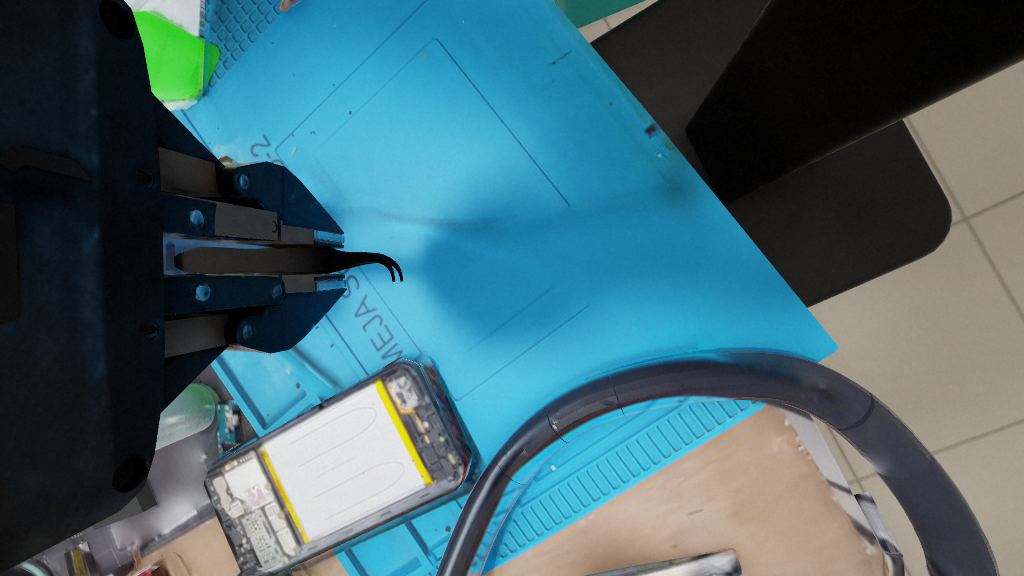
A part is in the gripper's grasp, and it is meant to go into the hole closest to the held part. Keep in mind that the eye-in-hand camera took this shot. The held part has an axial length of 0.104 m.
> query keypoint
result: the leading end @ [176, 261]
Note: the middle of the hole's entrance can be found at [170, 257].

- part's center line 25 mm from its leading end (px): [223, 261]
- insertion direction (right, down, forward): [-0.98, -0.01, 0.19]
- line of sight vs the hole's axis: 39°
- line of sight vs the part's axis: 36°
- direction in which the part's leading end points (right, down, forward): [-0.97, -0.01, 0.26]
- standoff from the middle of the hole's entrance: 1.1 mm
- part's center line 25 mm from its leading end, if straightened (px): [227, 261]
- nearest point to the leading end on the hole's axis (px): [172, 257]
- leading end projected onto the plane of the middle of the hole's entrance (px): [174, 261]
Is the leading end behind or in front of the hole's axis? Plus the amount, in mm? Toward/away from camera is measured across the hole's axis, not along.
1.7 mm behind
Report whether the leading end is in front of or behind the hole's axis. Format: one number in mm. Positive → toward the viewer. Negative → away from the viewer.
-1.7
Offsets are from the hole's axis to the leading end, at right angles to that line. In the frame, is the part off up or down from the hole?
down
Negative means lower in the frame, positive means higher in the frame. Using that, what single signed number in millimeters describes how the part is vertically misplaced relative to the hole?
-1.7 mm
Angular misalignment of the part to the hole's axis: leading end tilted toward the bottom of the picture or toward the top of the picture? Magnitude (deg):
0°
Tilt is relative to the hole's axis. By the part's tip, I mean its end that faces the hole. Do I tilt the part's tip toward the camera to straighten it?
Yes.
